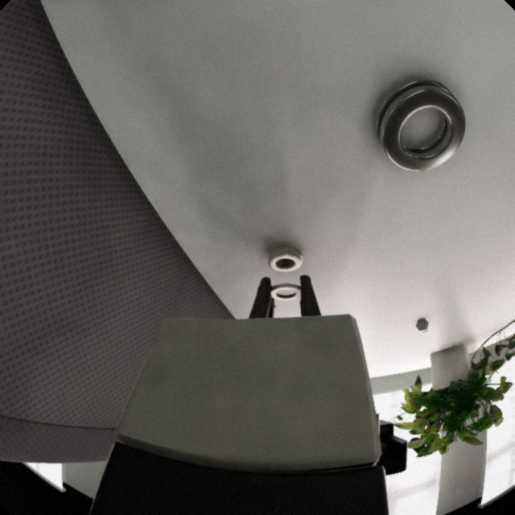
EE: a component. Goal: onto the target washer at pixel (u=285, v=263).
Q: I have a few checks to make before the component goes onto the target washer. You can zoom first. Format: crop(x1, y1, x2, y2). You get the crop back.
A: crop(230, 220, 330, 320)
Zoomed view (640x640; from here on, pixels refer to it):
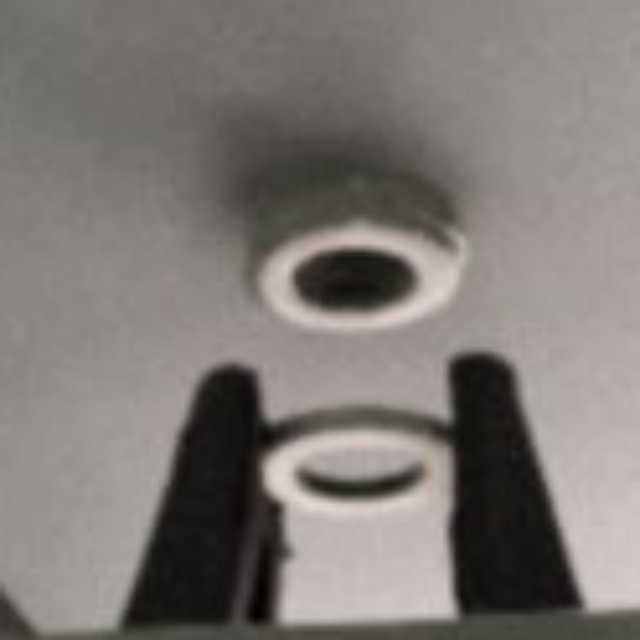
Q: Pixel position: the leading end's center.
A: [358, 454]
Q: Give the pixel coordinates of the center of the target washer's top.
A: [353, 281]
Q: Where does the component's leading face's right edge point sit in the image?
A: [470, 451]
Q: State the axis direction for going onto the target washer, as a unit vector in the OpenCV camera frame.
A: [0.03, -0.85, 0.53]
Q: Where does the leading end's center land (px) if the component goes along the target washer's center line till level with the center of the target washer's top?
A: [353, 305]
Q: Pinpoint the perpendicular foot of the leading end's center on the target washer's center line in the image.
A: [357, 433]
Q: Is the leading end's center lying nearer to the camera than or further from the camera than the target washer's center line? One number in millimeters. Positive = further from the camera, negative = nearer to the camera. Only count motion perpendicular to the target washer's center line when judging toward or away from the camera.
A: 4.4
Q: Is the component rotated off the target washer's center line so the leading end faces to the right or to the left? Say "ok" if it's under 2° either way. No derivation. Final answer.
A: ok
